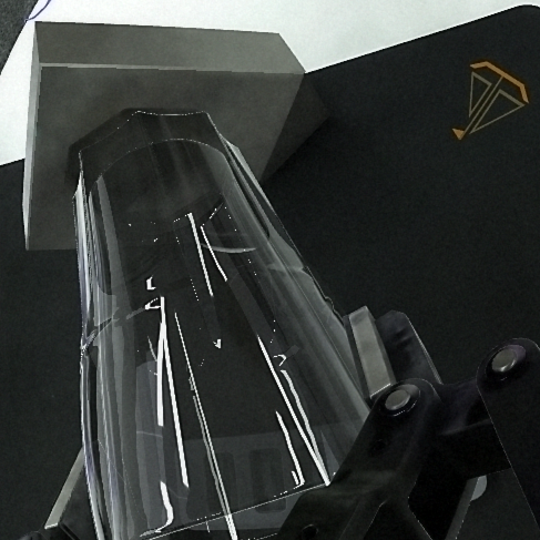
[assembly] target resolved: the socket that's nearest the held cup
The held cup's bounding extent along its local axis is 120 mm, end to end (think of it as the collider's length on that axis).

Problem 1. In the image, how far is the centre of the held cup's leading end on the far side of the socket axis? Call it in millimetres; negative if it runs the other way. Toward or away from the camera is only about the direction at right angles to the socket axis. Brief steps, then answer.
Leading end at (155, 172), socket at (145, 170)
Gap along the axis ≈ 16.5 mm
Pushed straight in, it lands at (145, 140)
Its miss has a component of 28.5 px nearer to the camera
Scale that way ≈ 1.84 px/mm
Offset = 28.5 / 1.84 = 15.5 mm
So: -15.5

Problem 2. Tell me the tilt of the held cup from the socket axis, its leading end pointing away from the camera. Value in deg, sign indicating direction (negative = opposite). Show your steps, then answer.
Leading end at (155, 172)
50 mm back along its center line: (192, 292)
If it were straight, that would be at (192, 293)
The difference has a component of 0.4 px nearer to the camera
At about 1.66 px/mm, that's 0.4 / 1.66 = 0.2 mm
Its rear end leans asin(0.2 / 50) = 0° that way
So: 0
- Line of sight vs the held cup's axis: 48°
